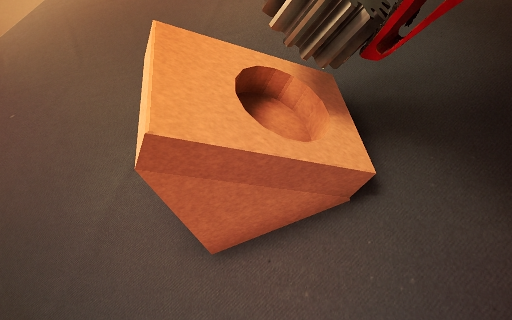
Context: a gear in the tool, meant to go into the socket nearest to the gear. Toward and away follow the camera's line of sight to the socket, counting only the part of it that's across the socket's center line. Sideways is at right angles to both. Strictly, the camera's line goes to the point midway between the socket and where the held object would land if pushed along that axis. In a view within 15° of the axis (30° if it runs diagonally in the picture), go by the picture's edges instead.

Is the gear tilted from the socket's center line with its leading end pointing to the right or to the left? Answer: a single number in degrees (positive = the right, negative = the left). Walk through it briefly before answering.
Leading end at [304, 28]
10 mm back along its center line: [321, 8]
If it were straight, that would be at [317, 5]
The difference has a component of 4.5 px to the right
At about 2.62 px/mm, that's 4.5 / 2.62 = 1.7 mm
Its tail end leans asin(1.7 / 10) = 10° that way, so its leading end points to the left
Answer: -10
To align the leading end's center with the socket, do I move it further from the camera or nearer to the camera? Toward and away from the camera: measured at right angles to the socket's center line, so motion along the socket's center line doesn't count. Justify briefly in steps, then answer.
Leading end at [304, 28], socket at [284, 101]
Gap along the axis ≈ 21.7 mm
Pushed straight in, it lands at [280, 70]
Its miss has a component of 23.9 px further from the camera
Scale that way ≈ 1.22 px/mm
Offset = 23.9 / 1.22 = 19.6 mm
Answer: Nearer
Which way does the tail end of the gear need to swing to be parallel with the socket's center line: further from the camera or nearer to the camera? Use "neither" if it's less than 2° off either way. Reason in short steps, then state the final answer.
Leading end at [304, 28]
10 mm back along its center line: [321, 8]
If it were straight, that would be at [317, 5]
The difference has a component of 0.5 px nearer to the camera
At about 0.88 px/mm, that's 0.5 / 0.88 = 0.6 mm
Its tail end leans asin(0.6 / 10) = 3° that way, so its leading end points further from the camera
Answer: Further
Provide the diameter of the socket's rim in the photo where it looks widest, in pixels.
106 px
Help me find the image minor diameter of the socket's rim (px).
58 px
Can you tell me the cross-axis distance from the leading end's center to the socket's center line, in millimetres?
21.2 mm
